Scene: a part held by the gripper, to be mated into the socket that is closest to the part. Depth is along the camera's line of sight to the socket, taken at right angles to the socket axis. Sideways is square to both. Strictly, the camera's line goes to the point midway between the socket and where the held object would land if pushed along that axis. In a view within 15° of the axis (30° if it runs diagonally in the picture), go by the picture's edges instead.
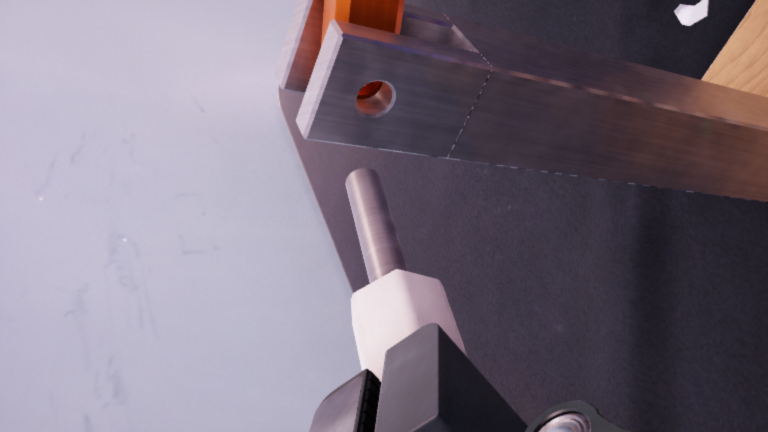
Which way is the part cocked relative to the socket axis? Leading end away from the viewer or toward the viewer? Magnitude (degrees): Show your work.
If it were straight, the part would be seen about 43° from end-on
It's seen about 40° from end-on
Its tail end leans 43 - 40 = 3° toward the viewer, so its leading end points away from the viewer
Answer: away, 3 degrees
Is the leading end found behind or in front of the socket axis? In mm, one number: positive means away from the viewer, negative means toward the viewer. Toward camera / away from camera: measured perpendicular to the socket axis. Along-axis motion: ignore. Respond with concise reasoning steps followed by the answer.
Leading end at [362, 178], socket at [375, 98]
Gap along the axis ≈ 6.7 mm
Pushed straight in, it lands at [350, 155]
Its miss has a component of 37.3 px away from the viewer
Scale that way ≈ 4.5 px/mm
Offset = 37.3 / 4.5 = 8.3 mm
Answer: 8.3
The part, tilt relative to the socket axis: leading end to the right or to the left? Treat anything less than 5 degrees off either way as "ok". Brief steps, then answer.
Leading end at [362, 178]
30 mm back along its center line: [398, 310]
If it were straight, that would be at [427, 306]
The difference has a component of 26.9 px to the left
At about 7.09 px/mm, that's 26.9 / 7.09 = 3.8 mm
Its tail end leans asin(3.8 / 30) = 7° that way, so its leading end points to the right
Answer: right
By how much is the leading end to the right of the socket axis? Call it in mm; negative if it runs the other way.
-8.6
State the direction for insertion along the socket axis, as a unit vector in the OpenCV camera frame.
[-0.33, -0.64, 0.69]
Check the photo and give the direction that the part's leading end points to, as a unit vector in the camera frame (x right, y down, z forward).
[-0.19, -0.66, 0.73]
